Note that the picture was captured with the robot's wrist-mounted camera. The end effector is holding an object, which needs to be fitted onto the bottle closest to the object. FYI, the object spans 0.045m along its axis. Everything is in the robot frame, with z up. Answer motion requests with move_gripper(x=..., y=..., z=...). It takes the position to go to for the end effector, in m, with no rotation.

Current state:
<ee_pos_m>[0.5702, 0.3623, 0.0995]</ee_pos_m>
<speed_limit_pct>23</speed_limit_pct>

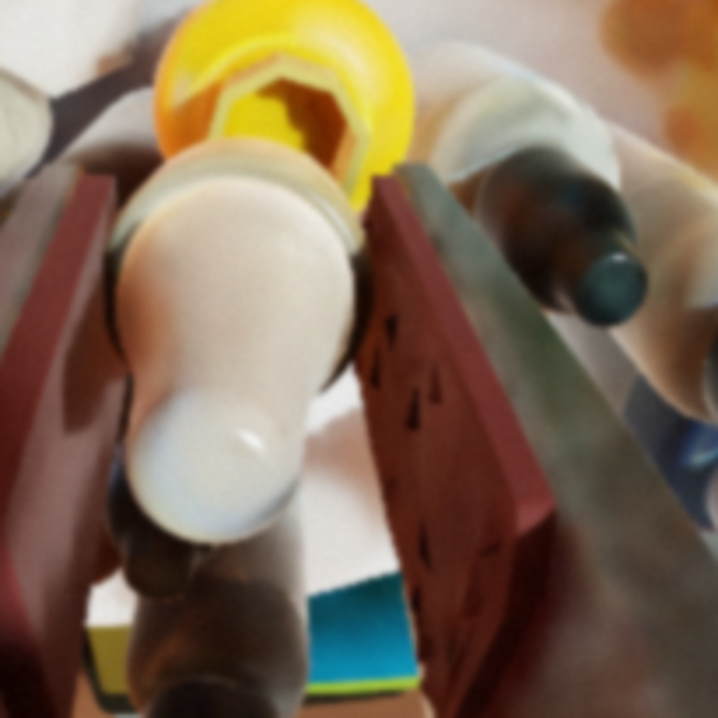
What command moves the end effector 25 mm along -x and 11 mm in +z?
move_gripper(x=0.5452, y=0.3623, z=0.1105)
